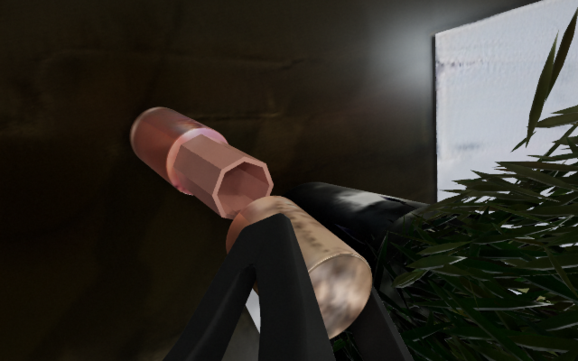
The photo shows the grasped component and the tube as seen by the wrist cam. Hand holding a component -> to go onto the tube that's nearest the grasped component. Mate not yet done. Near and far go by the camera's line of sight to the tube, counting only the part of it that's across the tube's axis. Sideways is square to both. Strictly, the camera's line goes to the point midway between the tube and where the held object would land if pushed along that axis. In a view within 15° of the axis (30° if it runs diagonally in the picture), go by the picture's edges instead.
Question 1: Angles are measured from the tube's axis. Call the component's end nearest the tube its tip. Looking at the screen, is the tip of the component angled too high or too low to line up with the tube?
Too high
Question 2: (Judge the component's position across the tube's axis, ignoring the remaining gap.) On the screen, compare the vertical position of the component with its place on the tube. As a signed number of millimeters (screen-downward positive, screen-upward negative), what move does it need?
-7 mm
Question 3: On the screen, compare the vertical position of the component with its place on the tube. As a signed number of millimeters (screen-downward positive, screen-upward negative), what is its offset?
+7 mm
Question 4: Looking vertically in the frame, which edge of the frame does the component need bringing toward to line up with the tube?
The top edge
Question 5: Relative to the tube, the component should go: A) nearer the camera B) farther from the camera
A
